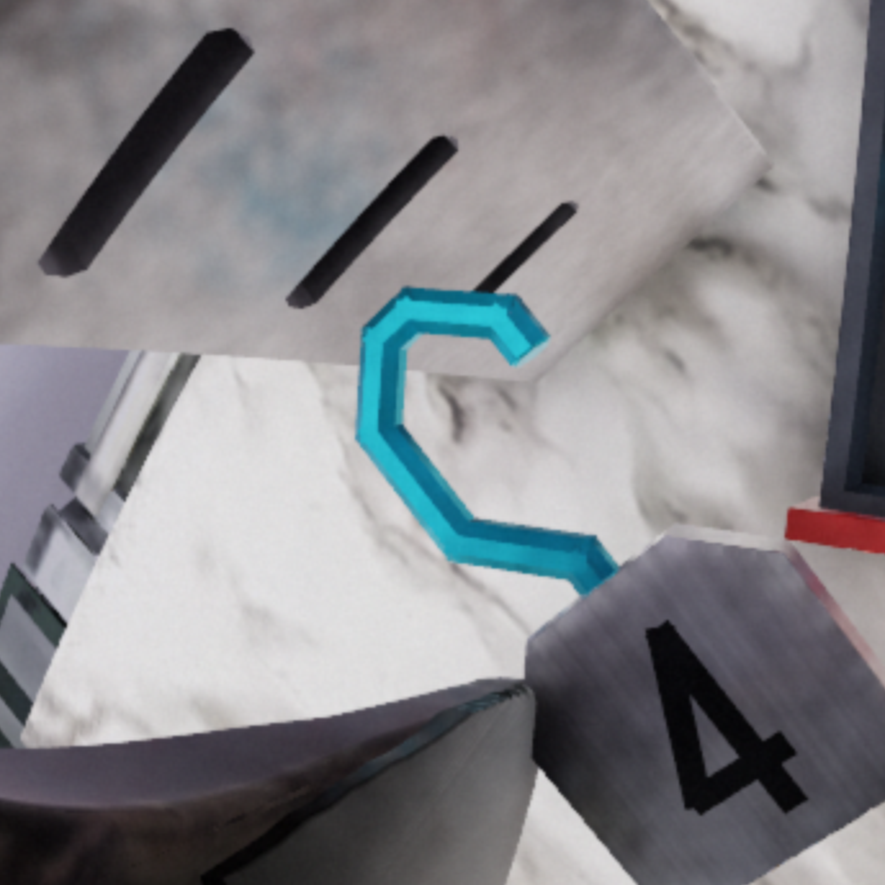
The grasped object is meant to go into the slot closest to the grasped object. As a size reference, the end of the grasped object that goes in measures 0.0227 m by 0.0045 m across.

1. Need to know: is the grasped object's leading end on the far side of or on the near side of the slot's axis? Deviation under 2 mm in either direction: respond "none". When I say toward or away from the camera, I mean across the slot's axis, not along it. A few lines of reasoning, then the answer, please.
Leading end at (386, 307), slot at (370, 223)
Gap along the axis ≈ 5.0 mm
Pushed straight in, it lands at (359, 272)
Its miss has a component of 31.9 px to the far side
Scale that way ≈ 4.67 px/mm
Offset = 31.9 / 4.67 = 6.8 mm
So: Far side
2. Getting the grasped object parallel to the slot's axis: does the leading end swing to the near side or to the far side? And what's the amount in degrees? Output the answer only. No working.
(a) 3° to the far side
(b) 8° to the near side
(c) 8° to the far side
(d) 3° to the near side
c
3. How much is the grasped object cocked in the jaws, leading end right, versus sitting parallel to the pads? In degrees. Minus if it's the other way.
-45
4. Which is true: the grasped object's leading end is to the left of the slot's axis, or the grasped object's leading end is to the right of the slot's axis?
Left
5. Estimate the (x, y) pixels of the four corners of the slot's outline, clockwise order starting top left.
(439, 130), (465, 143), (310, 310), (279, 305)
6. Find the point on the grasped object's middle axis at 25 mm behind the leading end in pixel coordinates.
(535, 499)
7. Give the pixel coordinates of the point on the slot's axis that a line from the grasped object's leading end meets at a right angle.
(398, 259)
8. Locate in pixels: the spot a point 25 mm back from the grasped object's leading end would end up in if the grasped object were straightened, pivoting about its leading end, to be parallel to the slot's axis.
(532, 495)
